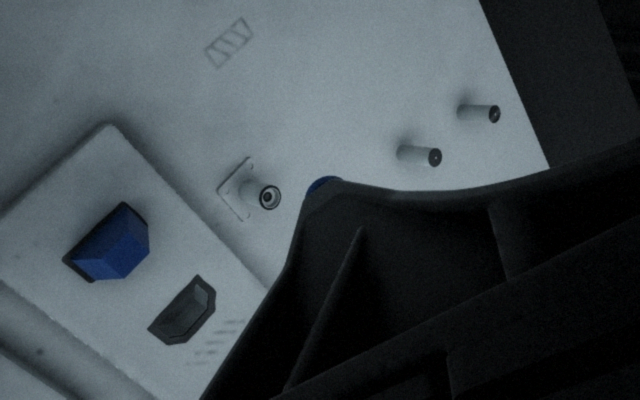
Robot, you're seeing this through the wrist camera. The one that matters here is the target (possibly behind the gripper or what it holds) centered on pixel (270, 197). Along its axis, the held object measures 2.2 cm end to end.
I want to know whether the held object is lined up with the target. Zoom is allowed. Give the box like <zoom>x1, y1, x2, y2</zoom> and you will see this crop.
<zoom>240, 120, 380, 260</zoom>
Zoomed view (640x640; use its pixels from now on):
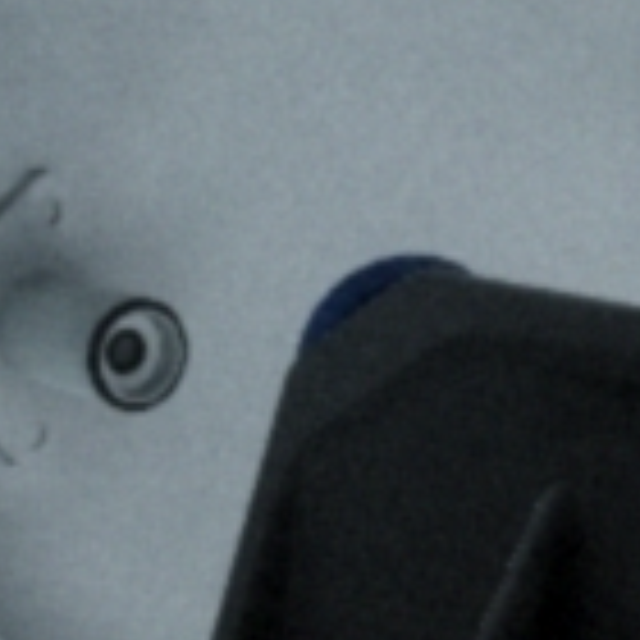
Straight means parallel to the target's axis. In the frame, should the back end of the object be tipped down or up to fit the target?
up
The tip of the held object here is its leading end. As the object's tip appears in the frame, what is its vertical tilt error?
Tip tilted up
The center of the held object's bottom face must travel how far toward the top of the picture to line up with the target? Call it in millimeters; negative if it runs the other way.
-5.0
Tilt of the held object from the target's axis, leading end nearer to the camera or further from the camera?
further
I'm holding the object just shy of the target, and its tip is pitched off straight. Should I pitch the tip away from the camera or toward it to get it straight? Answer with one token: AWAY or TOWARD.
TOWARD
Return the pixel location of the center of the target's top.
(141, 356)
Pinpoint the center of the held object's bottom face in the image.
(399, 355)
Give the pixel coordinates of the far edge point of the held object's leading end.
(491, 390)
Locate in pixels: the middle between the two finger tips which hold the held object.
(451, 377)
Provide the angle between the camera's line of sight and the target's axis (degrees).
32°
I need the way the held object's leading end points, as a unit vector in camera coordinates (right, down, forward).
[-0.30, -0.38, 0.87]
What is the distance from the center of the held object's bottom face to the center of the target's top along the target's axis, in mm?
28.5 mm
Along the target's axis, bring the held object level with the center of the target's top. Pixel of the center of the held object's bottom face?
(167, 291)
